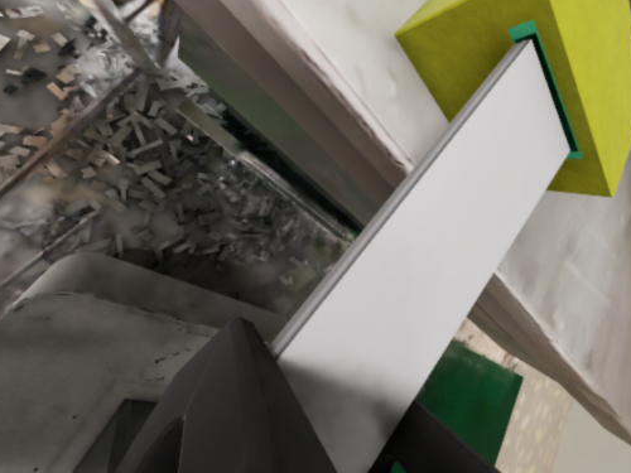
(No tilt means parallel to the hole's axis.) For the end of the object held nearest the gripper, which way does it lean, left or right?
left
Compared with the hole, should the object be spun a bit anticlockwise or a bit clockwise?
anticlockwise
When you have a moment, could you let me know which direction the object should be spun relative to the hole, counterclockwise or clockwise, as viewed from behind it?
Counterclockwise
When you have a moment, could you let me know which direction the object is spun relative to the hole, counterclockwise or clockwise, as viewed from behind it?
Clockwise
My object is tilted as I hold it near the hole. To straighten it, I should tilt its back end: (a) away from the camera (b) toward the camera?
b
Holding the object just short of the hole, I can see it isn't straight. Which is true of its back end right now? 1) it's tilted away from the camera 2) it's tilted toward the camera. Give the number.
1
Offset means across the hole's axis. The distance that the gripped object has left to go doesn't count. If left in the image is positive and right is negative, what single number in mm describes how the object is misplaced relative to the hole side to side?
+0.6 mm
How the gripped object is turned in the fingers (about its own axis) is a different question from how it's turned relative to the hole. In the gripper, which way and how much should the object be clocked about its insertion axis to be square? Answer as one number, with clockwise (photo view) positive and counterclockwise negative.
-2°
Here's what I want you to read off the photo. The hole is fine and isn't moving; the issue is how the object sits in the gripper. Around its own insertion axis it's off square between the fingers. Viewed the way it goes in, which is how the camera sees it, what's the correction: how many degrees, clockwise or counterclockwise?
2 degrees counterclockwise
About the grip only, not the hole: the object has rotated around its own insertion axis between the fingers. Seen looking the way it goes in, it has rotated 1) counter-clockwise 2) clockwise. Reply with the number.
2
